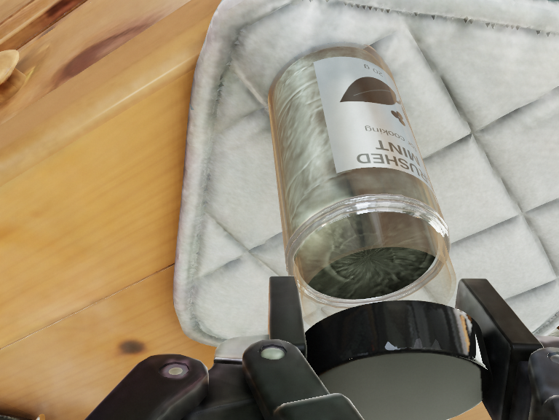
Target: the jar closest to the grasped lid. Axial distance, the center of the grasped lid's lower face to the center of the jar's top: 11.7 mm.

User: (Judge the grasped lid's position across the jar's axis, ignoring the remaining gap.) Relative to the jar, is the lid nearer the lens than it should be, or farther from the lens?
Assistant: Farther
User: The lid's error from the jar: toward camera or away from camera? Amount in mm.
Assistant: Away from camera, 5 mm.
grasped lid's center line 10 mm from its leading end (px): (393, 386)
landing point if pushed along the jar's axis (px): (378, 308)
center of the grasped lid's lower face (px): (387, 347)
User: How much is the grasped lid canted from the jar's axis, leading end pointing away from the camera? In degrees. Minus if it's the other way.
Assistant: -3
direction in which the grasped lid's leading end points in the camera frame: [-0.02, -0.77, 0.64]
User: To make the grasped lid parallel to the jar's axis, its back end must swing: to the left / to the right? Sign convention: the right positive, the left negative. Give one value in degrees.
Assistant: 4
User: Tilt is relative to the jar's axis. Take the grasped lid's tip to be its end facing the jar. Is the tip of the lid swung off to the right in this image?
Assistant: Yes.
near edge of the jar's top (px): (365, 246)
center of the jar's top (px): (376, 296)
